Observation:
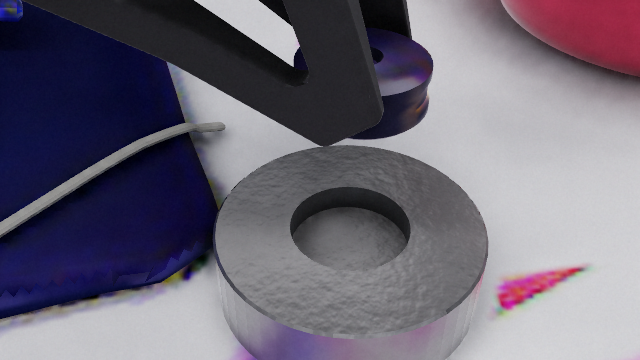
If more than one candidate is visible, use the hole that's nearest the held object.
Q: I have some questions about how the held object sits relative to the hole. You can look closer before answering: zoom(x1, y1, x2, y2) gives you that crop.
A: zoom(150, 0, 500, 350)
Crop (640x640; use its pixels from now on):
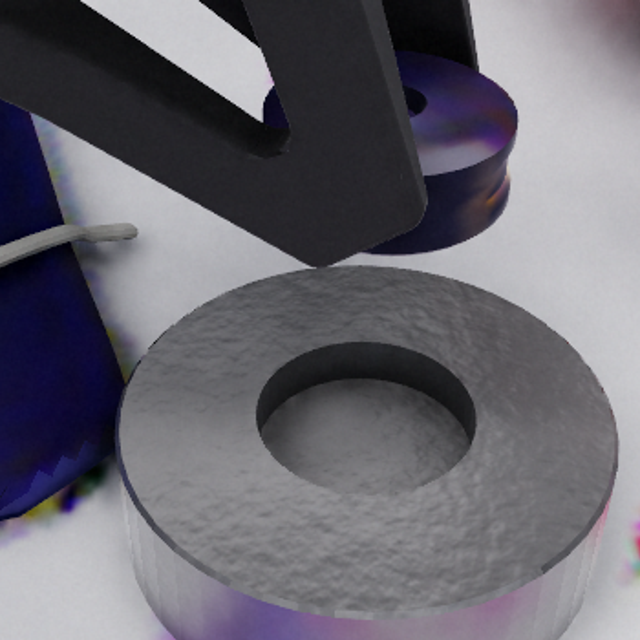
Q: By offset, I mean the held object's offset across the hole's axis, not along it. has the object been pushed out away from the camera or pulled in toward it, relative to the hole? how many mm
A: pushed out away from the camera, 2.5 mm
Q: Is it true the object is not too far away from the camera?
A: No
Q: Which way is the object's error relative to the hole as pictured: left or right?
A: Right
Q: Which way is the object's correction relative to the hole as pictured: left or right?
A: Left
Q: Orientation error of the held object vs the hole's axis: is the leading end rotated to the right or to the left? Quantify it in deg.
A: 0 degrees
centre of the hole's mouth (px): [366, 413]
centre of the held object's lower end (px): [385, 190]
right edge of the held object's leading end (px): [508, 196]
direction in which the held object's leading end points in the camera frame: [-0.01, 0.78, 0.62]
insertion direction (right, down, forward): [-0.01, 0.77, 0.64]
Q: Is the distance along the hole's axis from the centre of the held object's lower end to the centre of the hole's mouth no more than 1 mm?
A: no
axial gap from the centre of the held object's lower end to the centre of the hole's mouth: 32.6 mm
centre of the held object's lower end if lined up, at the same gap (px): [376, 202]
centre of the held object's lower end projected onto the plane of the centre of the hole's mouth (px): [374, 400]
